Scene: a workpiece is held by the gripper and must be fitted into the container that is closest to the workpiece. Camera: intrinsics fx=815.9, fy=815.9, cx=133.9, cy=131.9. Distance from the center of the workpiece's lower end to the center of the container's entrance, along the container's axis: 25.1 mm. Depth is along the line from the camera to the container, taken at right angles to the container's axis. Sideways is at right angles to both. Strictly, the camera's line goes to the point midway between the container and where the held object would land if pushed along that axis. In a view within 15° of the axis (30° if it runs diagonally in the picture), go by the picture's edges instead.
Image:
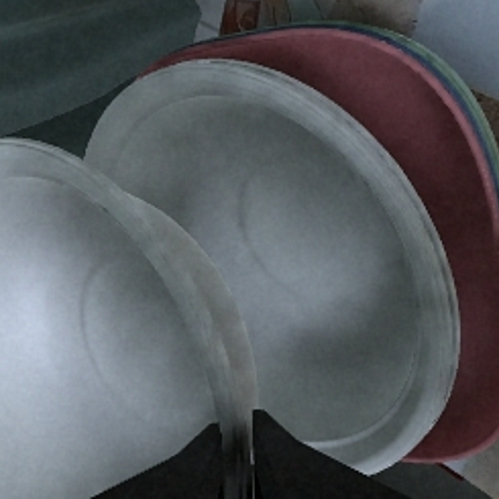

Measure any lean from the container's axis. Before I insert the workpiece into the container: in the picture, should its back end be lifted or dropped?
Dropped

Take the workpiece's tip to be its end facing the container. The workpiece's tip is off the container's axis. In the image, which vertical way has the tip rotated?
Down

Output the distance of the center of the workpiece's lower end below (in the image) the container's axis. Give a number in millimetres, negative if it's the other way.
1

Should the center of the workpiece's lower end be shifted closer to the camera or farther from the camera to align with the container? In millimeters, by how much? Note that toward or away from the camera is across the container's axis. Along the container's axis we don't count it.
closer, 19 mm

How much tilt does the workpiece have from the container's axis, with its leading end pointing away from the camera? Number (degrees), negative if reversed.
5

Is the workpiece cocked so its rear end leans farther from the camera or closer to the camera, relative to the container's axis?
closer

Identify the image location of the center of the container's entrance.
[229, 281]

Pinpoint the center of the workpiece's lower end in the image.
[146, 339]

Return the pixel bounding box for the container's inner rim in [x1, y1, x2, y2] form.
[87, 82, 426, 470]

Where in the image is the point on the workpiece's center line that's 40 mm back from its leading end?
[45, 388]

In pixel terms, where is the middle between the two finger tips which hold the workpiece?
[238, 442]

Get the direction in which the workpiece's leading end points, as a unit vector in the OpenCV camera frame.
[0.69, -0.15, 0.71]

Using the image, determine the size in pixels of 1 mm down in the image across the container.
3.3

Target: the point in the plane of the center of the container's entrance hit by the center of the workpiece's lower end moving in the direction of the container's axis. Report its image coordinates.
[198, 304]

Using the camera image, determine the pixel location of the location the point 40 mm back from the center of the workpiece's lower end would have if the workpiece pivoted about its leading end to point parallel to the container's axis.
[47, 407]
